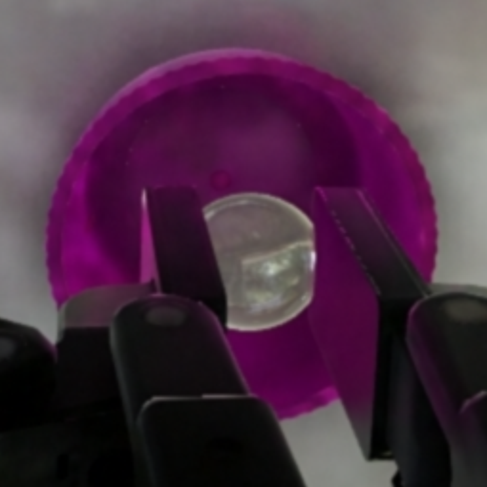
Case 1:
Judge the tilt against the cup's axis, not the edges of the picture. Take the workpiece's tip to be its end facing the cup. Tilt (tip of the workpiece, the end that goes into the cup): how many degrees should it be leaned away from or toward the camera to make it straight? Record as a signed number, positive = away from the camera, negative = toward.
3°
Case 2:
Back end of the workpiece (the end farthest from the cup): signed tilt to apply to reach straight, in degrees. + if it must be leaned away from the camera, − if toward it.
-3°
